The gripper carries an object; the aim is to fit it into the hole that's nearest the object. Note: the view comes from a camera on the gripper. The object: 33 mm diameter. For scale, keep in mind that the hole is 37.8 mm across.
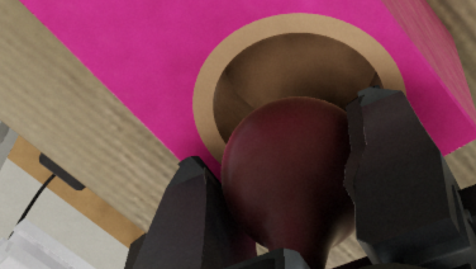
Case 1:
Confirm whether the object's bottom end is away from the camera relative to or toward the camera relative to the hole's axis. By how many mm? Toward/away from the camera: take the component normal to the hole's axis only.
8.7 mm away
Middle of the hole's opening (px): (299, 109)
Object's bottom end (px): (298, 150)
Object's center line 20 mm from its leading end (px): (299, 207)
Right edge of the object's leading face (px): (365, 151)
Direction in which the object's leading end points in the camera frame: [0.03, -0.53, 0.85]
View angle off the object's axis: 34.7 degrees
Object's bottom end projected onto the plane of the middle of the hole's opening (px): (298, 142)
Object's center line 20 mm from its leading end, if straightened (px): (297, 208)
